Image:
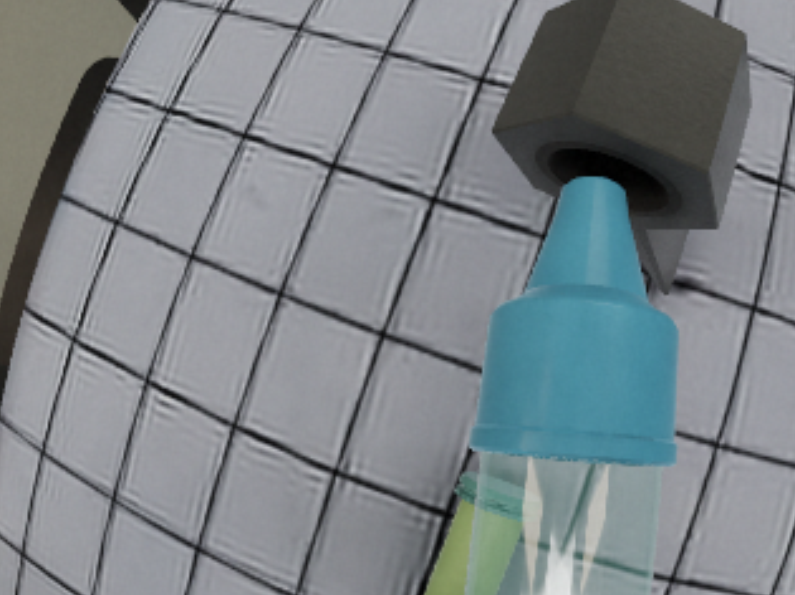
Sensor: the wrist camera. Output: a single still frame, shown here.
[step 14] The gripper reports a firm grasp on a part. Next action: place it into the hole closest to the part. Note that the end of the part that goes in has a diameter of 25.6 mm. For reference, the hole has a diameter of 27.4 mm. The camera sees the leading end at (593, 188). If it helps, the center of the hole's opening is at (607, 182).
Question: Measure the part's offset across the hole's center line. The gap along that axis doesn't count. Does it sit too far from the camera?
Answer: No.
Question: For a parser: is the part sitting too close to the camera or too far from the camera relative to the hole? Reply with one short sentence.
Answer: It is too close to the camera.
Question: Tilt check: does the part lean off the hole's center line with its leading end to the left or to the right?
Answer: left
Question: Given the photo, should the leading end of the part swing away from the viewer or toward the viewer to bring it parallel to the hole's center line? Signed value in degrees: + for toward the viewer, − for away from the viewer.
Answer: 6.5
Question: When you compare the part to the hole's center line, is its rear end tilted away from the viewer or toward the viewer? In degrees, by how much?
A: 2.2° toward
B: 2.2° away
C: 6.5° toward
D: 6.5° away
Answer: C
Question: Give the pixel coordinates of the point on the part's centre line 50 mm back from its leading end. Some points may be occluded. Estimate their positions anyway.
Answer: (570, 473)
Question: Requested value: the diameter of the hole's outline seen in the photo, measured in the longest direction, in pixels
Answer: 129 px
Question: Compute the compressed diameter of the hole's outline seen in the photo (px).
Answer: 47 px
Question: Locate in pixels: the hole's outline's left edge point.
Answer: (547, 160)
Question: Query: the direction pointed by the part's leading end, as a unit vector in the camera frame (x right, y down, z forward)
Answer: [0.11, -0.93, 0.36]
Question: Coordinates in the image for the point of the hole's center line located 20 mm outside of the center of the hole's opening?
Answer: (576, 268)
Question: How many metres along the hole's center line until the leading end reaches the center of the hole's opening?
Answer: 0.009 m
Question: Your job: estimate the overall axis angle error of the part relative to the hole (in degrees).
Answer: 16.2°
